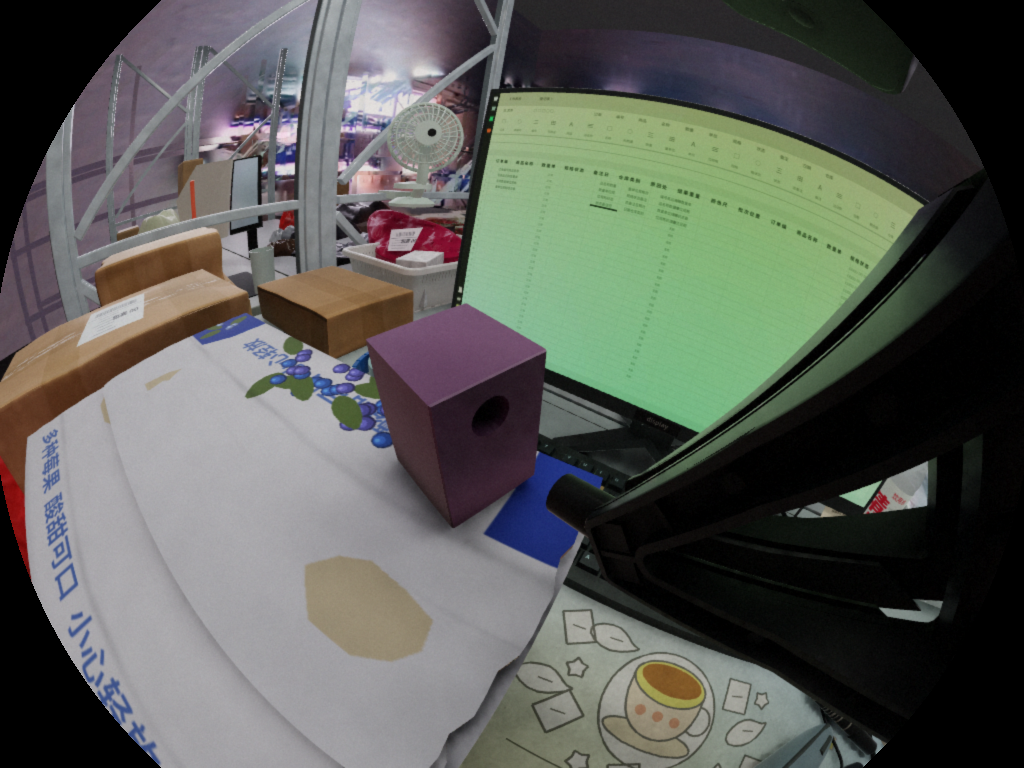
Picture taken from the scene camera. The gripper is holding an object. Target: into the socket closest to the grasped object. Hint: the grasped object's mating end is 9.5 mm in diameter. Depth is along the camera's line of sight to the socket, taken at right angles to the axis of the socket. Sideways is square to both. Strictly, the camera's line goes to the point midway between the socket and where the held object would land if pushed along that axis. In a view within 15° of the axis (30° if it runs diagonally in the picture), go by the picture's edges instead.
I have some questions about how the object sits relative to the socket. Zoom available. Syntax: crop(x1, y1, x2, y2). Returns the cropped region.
crop(420, 370, 720, 670)
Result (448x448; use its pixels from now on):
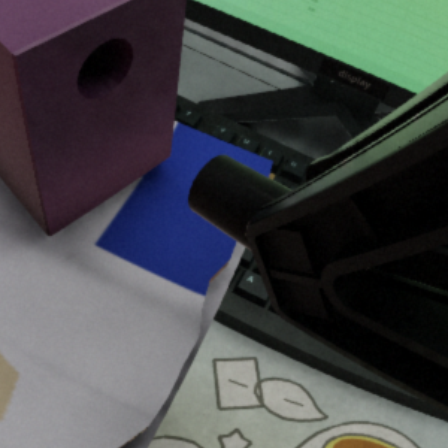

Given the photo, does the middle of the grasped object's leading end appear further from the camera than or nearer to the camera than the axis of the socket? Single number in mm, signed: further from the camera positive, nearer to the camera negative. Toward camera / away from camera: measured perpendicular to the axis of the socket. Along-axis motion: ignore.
3.2

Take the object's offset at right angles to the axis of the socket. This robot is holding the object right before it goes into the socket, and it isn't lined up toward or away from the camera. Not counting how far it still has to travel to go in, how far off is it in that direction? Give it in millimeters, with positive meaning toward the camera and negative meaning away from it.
-3.2 mm

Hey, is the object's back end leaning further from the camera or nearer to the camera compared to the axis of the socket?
Nearer

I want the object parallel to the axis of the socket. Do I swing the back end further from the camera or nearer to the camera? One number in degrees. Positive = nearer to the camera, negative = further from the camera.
-9

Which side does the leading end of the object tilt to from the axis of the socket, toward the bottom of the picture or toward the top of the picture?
Down

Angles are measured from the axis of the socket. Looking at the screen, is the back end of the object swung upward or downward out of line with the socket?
upward
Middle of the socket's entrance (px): [106, 69]
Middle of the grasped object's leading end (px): [210, 183]
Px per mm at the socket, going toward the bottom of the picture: 6.5
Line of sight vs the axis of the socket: 55°
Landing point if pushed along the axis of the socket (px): [103, 90]
